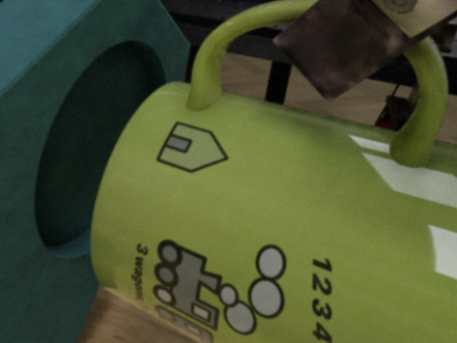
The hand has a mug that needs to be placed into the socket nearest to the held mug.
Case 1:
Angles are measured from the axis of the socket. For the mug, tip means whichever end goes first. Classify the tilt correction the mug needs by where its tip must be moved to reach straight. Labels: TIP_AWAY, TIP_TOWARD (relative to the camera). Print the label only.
TIP_TOWARD

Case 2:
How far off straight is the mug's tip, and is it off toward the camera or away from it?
1.8°, away from the camera

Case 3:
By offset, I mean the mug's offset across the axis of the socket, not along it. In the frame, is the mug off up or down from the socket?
down

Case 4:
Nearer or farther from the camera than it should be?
farther
